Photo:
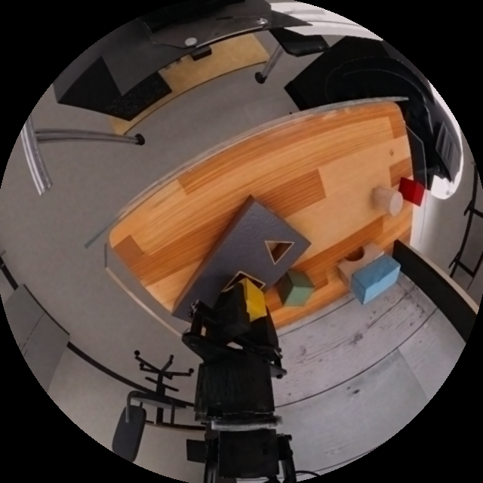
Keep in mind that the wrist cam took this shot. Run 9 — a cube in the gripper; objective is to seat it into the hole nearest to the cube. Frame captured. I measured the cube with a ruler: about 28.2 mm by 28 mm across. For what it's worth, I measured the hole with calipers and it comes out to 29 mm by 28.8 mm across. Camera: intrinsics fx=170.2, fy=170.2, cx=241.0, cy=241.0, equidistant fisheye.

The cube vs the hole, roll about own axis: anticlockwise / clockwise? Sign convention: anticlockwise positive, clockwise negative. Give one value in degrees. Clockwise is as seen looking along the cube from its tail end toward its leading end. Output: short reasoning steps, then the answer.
Across its leading end, its midline runs from (233, 298) to (254, 284)
Matched to the hole, that would run from (235, 299) to (252, 283)
So it's rolled about 14° clockwise
Final answer: -14
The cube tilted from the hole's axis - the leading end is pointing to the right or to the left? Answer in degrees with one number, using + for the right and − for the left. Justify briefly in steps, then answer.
Leading end at (243, 291)
10 mm back along its center line: (244, 299)
If it were straight, that would be at (244, 298)
The difference has a component of 0.9 px to the left
At about 1.07 px/mm, that's 0.9 / 1.07 = 0.8 mm
Its tail end leans asin(0.8 / 10) = 5° that way, so its leading end points to the right
Final answer: +5
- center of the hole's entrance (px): (243, 288)
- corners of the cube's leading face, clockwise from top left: (223, 290), (245, 276), (263, 292), (242, 304)
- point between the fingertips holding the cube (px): (244, 299)
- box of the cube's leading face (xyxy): [223, 276, 263, 304]
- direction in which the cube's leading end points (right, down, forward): [-0.03, -0.46, 0.89]
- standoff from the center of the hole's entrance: 1.5 mm
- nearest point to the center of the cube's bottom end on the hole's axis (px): (243, 289)
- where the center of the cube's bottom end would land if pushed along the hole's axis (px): (243, 290)
